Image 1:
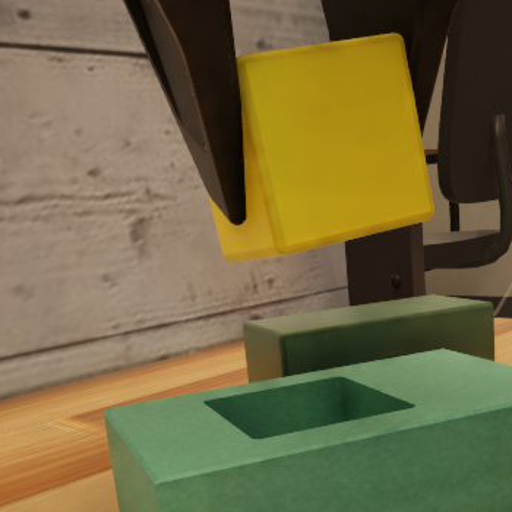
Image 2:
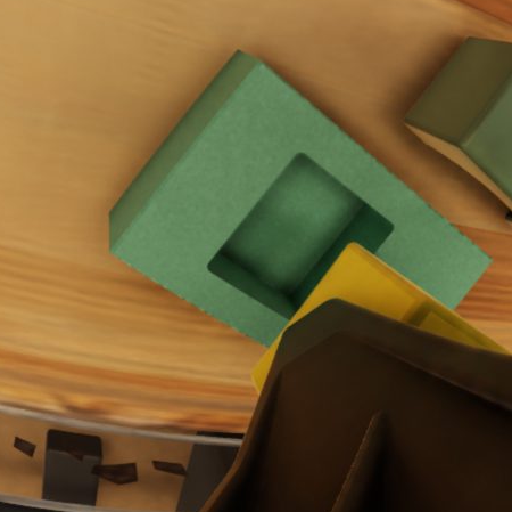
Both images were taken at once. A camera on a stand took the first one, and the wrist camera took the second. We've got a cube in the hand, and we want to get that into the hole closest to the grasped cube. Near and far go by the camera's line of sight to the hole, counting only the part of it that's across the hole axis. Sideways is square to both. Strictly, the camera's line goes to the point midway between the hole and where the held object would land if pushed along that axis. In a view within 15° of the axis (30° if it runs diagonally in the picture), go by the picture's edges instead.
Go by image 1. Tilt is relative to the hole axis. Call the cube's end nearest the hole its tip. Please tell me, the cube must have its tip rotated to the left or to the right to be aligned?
To the left.
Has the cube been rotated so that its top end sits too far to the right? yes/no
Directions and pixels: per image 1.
no
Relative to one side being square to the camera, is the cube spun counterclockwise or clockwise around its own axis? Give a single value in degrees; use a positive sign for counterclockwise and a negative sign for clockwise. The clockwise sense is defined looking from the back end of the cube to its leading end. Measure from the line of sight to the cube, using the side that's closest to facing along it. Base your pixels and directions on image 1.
+24
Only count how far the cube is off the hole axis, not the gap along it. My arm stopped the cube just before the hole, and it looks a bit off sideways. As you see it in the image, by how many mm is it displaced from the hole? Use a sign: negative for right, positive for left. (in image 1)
-6 mm
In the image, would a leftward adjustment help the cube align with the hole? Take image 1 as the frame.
Yes
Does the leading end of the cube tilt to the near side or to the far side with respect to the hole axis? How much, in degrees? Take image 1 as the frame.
Near side, 1°
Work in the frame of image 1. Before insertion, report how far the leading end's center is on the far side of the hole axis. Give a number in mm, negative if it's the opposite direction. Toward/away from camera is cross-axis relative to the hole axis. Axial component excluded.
-3
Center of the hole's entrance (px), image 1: (303, 403)
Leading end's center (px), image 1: (324, 243)
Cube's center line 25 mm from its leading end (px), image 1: (292, 93)
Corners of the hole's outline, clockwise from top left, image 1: (201, 401), (340, 375), (418, 406), (254, 440)
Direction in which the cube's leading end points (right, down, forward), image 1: [0.22, 0.95, 0.23]
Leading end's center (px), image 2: (357, 344)
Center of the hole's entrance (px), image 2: (304, 247)
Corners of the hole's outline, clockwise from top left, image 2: (299, 149), (396, 226), (309, 332), (204, 268)
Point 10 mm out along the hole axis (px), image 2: (319, 266)
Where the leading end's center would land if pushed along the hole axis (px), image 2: (306, 274)
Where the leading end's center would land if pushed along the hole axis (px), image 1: (337, 404)
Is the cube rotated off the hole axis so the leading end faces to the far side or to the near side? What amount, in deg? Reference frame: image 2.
Far side, 7°
